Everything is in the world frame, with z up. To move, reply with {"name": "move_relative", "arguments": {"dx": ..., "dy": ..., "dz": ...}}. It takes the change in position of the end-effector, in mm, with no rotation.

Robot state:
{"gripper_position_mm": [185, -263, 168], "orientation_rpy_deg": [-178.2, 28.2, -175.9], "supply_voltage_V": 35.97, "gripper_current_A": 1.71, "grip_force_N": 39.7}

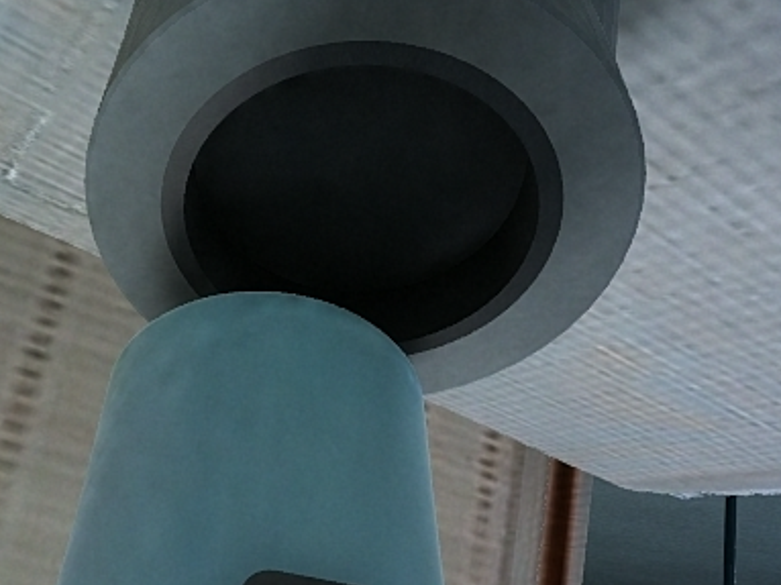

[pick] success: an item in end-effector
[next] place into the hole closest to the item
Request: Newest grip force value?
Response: 39.7 N
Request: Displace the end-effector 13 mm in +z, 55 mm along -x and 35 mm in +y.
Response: {"name": "move_relative", "arguments": {"dx": -55, "dy": 35, "dz": 13}}
